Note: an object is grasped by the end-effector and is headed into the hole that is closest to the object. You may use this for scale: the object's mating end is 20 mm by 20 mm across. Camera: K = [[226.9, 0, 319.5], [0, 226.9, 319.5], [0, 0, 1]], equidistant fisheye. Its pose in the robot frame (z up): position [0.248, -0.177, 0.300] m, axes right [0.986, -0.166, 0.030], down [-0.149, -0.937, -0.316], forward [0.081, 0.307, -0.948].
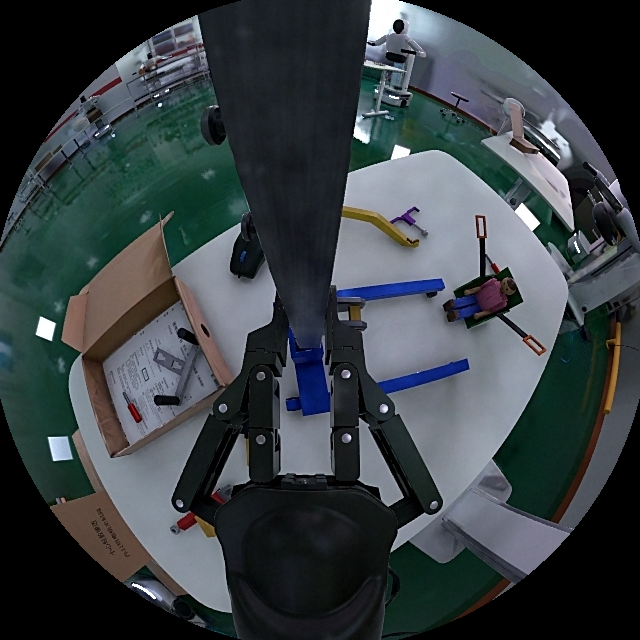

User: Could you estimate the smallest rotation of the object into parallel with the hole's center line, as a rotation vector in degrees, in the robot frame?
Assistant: [-1, 1, 0]

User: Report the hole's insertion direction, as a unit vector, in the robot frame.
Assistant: [0.00, 0.00, -1.00]

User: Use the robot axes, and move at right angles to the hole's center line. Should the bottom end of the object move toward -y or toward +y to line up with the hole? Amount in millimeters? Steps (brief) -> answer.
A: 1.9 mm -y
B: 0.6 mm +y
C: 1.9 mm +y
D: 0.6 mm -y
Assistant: Move to the right ≈ -4.7 mm, along [0.99, -0.17, 0.00]
Move toward the bottom of the picture ≈ -1.1 mm, along [-0.17, -0.99, 0.00]
y: -4.7 × -0.17 + -1.1 × -0.99 = 1.9 mm
=> C

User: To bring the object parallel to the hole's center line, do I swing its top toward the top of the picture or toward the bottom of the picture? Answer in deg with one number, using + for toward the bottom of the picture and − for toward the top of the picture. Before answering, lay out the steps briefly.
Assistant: Lower end at (309, 337)
50 mm back along its center line: (308, 322)
If it were straight, that would be at (308, 320)
The difference has a component of 1.7 px toward the bottom of the picture
At about 1.35 px/mm, that's 1.7 / 1.35 = 1.3 mm
Its top leans asin(1.3 / 50) = 1° that way, so its lower end points toward the top of the picture
=> -1

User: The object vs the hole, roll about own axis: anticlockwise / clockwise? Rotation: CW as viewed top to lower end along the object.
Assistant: clockwise

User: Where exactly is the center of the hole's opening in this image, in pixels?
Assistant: (305, 340)

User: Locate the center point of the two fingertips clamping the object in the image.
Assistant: (306, 295)

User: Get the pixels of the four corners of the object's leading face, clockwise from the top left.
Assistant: (299, 327), (320, 327), (320, 348), (298, 348)

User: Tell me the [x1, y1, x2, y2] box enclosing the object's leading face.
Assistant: [298, 327, 320, 348]

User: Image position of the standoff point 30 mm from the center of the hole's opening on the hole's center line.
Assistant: (303, 331)

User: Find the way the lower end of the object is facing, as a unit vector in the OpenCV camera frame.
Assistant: [-0.02, 0.29, 0.96]

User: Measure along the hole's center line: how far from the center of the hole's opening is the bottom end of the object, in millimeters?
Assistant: Hard to tell from nearly end-on: about 0 to 22 mm. A look from the side would help.

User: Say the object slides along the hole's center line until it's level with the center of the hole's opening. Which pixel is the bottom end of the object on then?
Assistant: (309, 341)

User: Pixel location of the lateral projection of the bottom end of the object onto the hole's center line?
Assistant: (304, 336)

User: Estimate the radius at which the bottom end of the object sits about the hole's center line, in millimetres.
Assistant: 4.8
